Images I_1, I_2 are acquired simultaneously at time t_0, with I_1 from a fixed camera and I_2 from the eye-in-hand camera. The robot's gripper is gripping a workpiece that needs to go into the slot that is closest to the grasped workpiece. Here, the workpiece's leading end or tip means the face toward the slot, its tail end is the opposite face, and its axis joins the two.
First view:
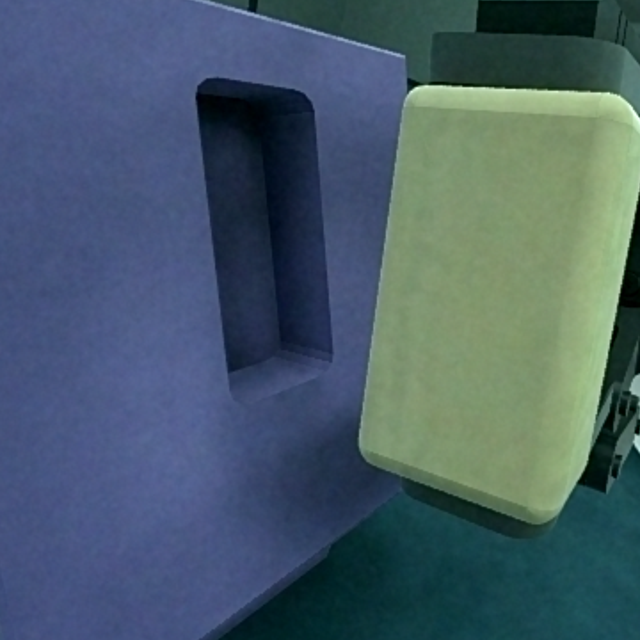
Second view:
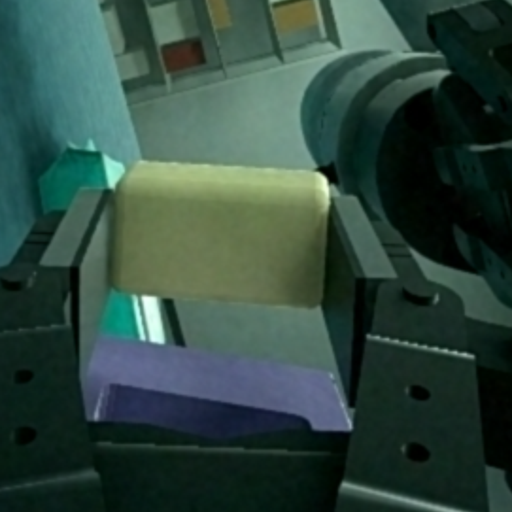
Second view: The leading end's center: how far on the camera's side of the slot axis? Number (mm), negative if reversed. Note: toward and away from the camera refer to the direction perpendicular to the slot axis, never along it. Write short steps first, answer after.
The second view: leading end at (217, 288), slot at (206, 420)
The first view: leading end at (410, 274), slot at (274, 244)
Let g be the gap along the axis, d the offset away from the second view's camera, and s the offset to the right in the second view
s ≈ -2.2 mm
In the second view it looks 23.8 mm out along the axis: 0.89 g + 0.45 d = 23.8
In the first view it looks 15.1 mm out along the axis: 0.55 g - 0.83 d - 0.1 s = 15.1
Solving: g = 26.8 mm, d = -0.2 mm
So: 0.2
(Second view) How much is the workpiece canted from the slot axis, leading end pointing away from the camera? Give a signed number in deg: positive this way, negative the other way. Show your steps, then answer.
If it were straight, the workpiece would be seen about 72° from end-on
It's seen about 63° from end-on
Its tail end leans 72 - 63 = 9° closer to the camera, so its leading end points farther from the camera
So: 9
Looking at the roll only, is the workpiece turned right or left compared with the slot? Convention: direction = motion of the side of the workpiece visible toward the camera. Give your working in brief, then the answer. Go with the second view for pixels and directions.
Across its leading end, its midline runs from (118, 280) to (320, 296)
Matched to the slot, that would run from (116, 286) to (318, 290)
So it's rolled about 7° left
So: Left
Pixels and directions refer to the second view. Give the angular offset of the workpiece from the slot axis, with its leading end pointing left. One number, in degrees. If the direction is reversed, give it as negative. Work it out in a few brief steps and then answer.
Leading end at (217, 288)
20 mm back along its center line: (219, 195)
If it were straight, that would be at (232, 192)
The difference has a component of 13.0 px left
At about 4.85 px/mm, that's 13.0 / 4.85 = 2.7 mm
Its tail end leans asin(2.7 / 20) = 8° that way, so its leading end points right
So: -8
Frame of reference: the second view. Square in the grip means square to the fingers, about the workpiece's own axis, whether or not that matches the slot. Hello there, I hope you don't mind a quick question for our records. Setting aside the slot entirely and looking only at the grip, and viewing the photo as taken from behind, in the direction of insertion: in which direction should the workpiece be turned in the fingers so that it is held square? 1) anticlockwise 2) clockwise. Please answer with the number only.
1
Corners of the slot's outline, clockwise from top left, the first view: (192, 73), (313, 92), (334, 370), (231, 411)
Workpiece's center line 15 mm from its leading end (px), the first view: (522, 302)
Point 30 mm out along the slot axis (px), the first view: (428, 258)
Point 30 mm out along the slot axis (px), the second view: (230, 274)
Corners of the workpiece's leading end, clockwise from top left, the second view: (126, 264), (319, 279), (321, 315), (109, 297)
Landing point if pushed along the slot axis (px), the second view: (196, 418)
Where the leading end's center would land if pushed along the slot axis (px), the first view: (276, 258)
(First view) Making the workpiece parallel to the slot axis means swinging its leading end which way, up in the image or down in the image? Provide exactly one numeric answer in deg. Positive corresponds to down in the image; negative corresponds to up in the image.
6
